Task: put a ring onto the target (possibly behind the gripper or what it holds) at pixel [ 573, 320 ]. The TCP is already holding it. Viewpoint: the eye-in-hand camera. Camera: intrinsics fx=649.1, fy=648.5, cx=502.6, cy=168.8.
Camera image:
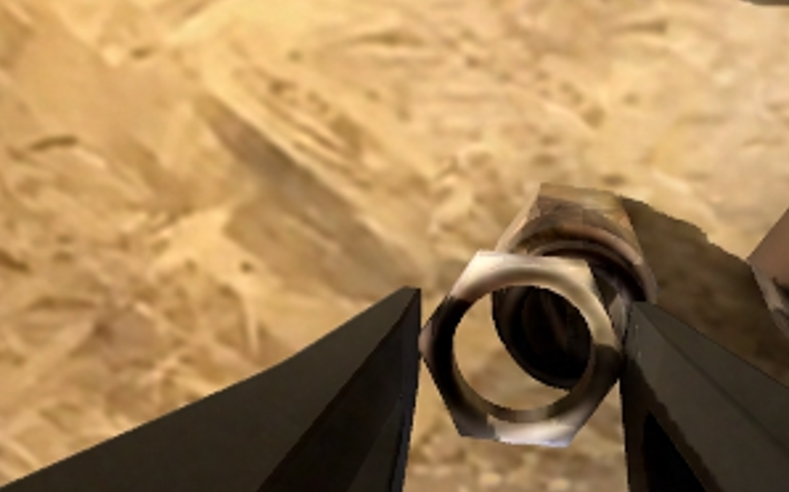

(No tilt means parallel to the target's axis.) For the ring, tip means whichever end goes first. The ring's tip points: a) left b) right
a
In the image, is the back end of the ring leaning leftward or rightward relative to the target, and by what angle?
Rightward, 5°
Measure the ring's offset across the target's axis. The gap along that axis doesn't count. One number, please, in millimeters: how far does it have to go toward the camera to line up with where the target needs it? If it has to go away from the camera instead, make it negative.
+3.0 mm
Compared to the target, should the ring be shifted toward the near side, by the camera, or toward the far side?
Toward the near side, 3.0 mm.
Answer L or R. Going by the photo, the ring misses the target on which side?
L
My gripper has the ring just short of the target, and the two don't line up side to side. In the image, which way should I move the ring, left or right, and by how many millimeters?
Right, 6.9 mm
